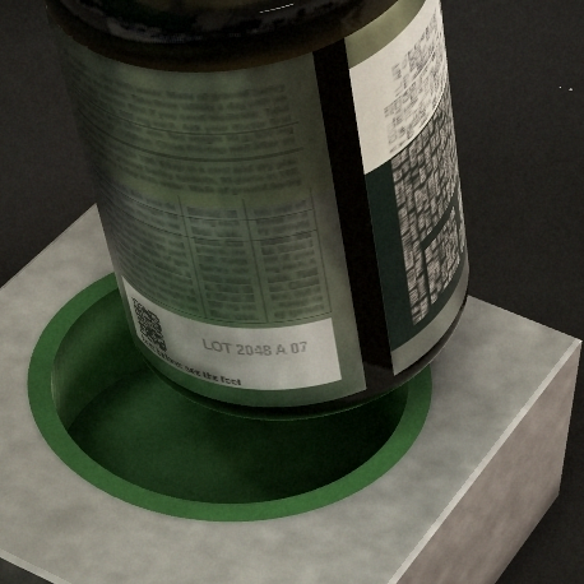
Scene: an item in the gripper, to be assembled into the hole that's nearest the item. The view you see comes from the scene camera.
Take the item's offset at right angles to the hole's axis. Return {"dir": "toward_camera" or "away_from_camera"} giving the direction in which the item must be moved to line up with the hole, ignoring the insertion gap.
{"dir": "toward_camera"}

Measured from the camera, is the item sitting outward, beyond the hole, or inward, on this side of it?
Outward

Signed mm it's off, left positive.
-12.5 mm

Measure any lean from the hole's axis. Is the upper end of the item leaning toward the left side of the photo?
Yes

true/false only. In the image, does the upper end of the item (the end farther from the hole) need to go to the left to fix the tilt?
false

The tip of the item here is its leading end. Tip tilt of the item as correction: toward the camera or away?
As correction, the tip should be tilted 4° toward the camera.

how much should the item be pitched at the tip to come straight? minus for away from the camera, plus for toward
+4°

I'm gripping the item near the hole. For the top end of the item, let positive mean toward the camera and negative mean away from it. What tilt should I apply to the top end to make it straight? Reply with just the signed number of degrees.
-4
